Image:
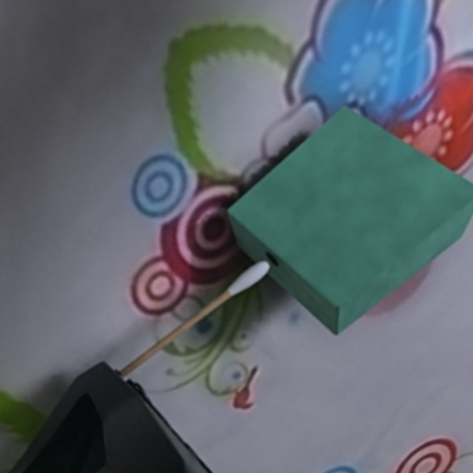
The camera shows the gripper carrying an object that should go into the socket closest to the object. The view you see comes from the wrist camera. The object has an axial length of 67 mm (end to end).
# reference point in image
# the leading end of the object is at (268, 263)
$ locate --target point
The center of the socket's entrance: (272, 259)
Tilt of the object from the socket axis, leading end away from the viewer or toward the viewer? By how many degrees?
4° toward
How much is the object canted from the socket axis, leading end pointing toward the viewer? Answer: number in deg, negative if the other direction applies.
4
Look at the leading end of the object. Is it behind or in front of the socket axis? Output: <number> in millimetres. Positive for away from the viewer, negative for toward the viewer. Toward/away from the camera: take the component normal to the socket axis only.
-5.6
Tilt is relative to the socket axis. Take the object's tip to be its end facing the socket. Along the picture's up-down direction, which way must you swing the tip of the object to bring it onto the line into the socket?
Upward
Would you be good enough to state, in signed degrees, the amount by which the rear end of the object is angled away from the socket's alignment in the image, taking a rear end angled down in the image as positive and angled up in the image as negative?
-3°
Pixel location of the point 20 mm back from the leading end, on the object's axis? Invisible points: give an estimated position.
(204, 311)
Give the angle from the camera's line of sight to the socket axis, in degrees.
76
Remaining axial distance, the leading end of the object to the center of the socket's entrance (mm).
2.8 mm
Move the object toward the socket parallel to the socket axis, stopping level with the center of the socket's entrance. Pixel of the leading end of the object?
(277, 255)
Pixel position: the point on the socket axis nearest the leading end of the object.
(263, 266)
